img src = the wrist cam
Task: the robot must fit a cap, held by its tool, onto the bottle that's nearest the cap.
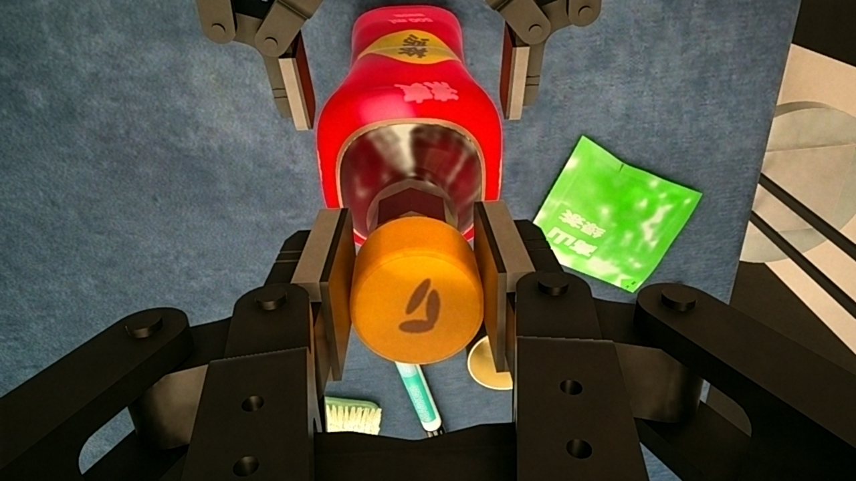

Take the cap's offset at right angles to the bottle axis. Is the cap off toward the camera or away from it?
toward
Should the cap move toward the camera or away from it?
away
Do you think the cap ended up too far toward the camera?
Yes
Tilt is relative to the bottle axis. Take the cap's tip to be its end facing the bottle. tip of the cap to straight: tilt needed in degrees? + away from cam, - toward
-6°
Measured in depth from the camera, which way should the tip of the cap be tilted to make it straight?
Toward the camera
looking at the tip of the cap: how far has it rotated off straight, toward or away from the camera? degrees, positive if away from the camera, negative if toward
+6°
